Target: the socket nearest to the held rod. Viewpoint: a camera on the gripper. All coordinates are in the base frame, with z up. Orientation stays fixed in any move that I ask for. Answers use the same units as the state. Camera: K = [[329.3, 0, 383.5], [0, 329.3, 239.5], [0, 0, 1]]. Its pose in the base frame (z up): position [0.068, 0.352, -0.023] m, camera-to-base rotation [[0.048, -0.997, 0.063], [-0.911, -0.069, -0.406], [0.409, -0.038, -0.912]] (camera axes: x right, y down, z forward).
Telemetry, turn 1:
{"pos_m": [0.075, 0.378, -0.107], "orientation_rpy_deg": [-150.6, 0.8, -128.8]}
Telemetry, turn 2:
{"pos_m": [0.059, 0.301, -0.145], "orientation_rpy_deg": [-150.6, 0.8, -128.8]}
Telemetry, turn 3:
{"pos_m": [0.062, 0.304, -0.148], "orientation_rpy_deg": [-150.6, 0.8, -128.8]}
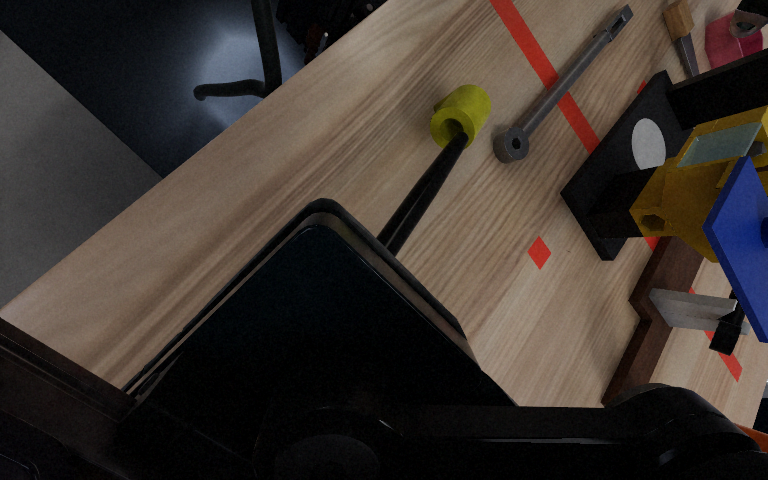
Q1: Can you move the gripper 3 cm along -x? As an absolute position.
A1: [0.032, 0.304, -0.148]
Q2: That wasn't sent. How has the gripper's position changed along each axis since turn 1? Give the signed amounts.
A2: [-0.013, -0.074, -0.041]
